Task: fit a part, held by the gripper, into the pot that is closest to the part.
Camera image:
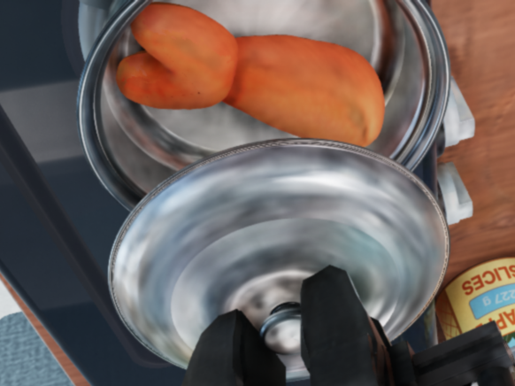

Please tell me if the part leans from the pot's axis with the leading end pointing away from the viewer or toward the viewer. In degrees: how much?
Away, 5°
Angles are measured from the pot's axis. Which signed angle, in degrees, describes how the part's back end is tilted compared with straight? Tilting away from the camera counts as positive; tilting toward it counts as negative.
-5°
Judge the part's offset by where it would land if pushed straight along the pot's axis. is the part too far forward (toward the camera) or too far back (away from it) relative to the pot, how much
too far back, 32.2 mm
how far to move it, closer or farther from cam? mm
closer, 32.2 mm
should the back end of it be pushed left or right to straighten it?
right
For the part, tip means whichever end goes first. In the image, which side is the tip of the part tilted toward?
Right
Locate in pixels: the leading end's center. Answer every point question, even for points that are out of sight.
(281,273)
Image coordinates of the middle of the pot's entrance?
(268,120)
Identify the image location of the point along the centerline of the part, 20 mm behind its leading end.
(290,327)
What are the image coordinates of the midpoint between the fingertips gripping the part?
(290,318)
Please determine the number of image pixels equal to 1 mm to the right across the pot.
3.7
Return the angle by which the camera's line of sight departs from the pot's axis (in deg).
40°
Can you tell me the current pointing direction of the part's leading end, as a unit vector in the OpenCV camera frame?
[-0.12, -0.70, 0.70]
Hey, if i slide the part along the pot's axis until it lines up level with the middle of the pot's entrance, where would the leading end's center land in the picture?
(266,206)
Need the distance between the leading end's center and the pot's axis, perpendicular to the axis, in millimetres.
32.9 mm
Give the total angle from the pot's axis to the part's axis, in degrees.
6°
